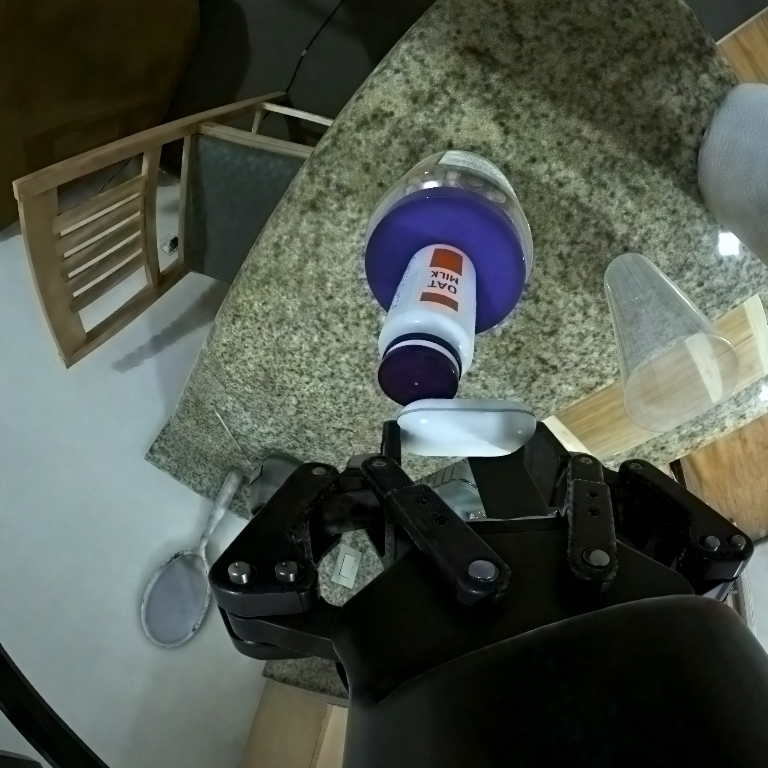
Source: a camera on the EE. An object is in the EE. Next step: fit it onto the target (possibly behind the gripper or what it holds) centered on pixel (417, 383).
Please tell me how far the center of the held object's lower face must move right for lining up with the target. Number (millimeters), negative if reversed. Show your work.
Leading end at (464,409), target at (417,383)
Gap along the axis ≈ 12.5 mm
Pushed straight on, it lands at (466,390)
Its miss has a component of 49.7 px right
Scale that way ≈ 2.13 px/mm
Offset = 49.7 / 2.13 = 23.3 mm
So: -23.3

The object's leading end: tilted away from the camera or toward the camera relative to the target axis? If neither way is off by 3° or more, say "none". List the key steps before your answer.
Leading end at (464,409)
10 mm back along its center line: (464,431)
If it were straight, that would be at (462,427)
The difference has a component of 5.7 px away from the camera
At about 1.47 px/mm, that's 5.7 / 1.47 = 3.9 mm
Its rear end leans asin(3.9 / 10) = 23° that way, so its leading end points toward the camera
So: Toward

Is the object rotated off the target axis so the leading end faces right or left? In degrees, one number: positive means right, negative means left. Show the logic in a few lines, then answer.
Leading end at (464,409)
10 mm back along its center line: (464,431)
If it were straight, that would be at (462,427)
The difference has a component of 3.7 px right
At about 2.29 px/mm, that's 3.7 / 2.29 = 1.6 mm
Its rear end leans asin(1.6 / 10) = 9° that way, so its leading end points left
So: -9

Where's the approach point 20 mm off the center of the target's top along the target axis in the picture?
(409,414)

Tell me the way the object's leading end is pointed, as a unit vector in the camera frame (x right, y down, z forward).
[0.04, -0.93, 0.37]
